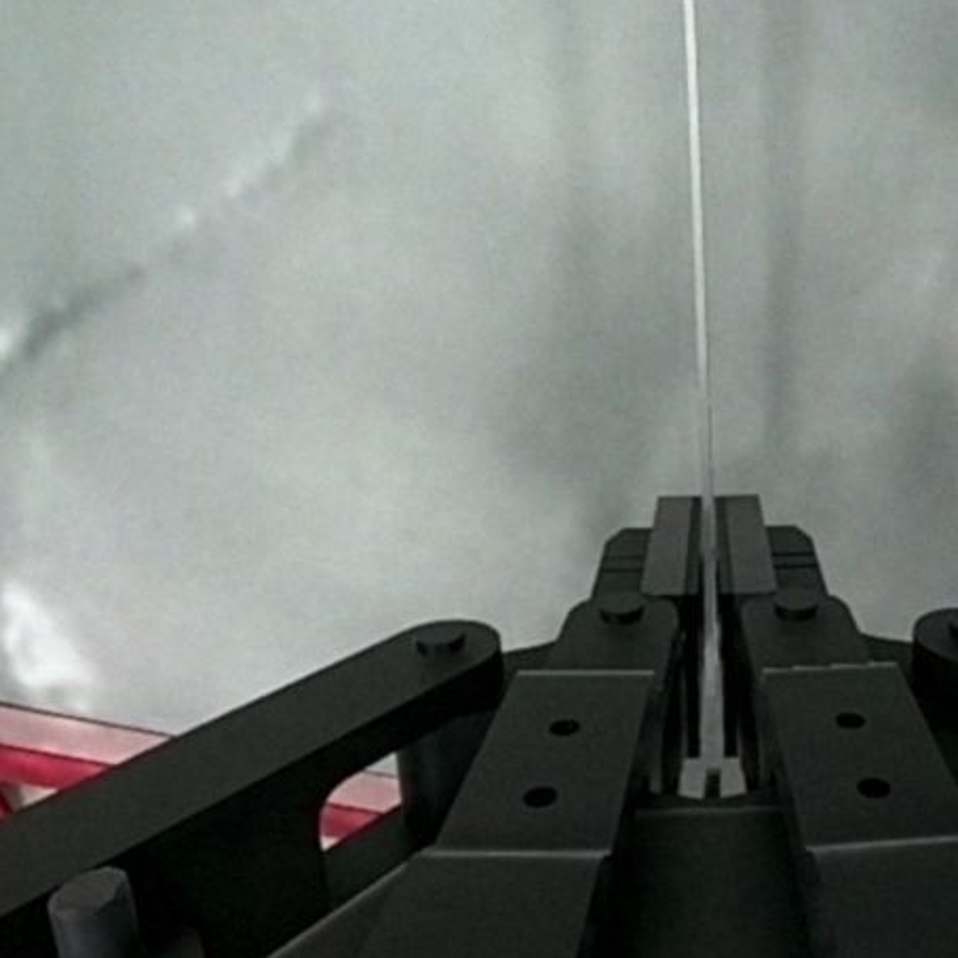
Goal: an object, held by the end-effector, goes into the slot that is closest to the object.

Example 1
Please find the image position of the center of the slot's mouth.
[711, 800]

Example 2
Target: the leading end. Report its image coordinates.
[711, 690]

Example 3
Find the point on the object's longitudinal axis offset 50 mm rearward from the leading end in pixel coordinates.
[702, 388]

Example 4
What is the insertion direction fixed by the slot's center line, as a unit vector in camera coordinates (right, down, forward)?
[-0.01, 0.94, 0.33]

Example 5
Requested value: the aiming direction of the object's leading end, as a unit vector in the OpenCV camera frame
[0.01, 0.94, 0.33]

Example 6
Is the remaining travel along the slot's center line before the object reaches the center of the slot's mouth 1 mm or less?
no

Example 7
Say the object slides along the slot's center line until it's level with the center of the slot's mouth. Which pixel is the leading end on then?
[711, 790]

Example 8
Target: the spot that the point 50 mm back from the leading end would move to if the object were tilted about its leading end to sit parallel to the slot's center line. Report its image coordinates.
[709, 387]

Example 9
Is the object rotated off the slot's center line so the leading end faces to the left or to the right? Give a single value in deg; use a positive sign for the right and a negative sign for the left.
1

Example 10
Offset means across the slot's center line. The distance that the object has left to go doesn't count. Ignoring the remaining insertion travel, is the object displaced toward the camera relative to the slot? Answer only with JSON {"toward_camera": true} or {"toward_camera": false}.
{"toward_camera": false}

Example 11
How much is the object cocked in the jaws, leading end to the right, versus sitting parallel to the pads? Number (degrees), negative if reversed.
1

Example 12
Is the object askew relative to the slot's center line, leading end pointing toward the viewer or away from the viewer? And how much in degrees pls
0°

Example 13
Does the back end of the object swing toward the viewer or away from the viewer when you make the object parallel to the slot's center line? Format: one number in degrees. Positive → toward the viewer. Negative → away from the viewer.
0
